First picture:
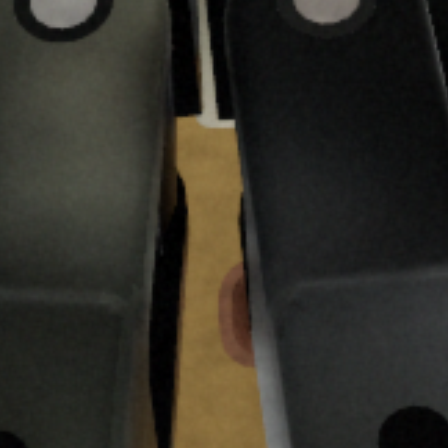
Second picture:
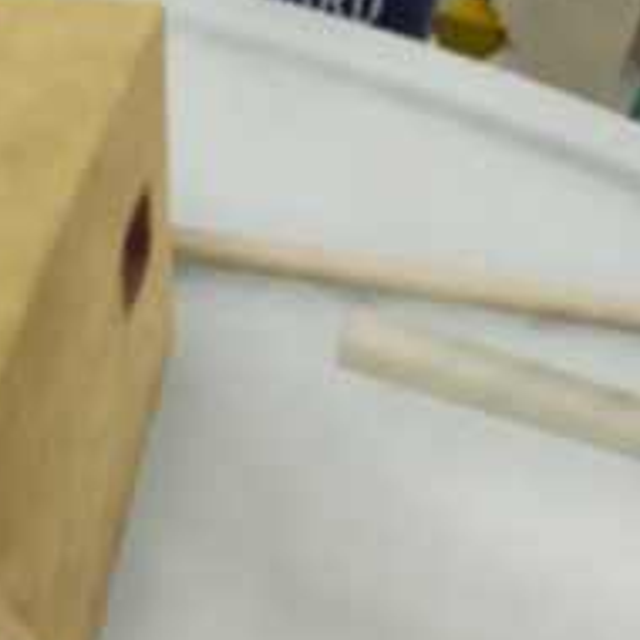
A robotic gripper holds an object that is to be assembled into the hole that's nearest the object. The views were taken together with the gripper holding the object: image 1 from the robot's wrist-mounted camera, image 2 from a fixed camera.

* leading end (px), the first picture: [226, 103]
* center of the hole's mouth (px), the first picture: [283, 305]
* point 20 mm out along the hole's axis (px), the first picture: [235, 185]
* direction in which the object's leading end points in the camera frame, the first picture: [0.03, 0.70, 0.72]
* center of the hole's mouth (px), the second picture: [137, 251]
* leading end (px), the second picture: [344, 334]
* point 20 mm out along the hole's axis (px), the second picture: [333, 281]
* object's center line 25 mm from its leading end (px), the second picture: [563, 404]
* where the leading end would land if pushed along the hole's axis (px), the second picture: [140, 302]
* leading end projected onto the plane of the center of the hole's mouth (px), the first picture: [279, 240]

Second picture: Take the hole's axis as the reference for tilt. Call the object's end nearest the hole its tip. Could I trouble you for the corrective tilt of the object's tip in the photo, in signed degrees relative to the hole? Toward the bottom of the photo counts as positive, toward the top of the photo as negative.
+9°

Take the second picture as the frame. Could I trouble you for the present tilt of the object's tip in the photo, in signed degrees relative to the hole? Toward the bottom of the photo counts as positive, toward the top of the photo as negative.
-9°

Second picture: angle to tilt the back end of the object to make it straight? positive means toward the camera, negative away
-7°

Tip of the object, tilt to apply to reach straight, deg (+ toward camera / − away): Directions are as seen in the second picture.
7°

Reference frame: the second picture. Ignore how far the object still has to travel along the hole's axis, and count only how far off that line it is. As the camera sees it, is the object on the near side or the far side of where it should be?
the far side

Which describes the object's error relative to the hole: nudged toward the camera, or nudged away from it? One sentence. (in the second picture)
It's nudged away from the camera.

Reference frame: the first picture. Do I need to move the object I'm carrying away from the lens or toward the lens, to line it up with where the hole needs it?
I need to move it toward the lens.
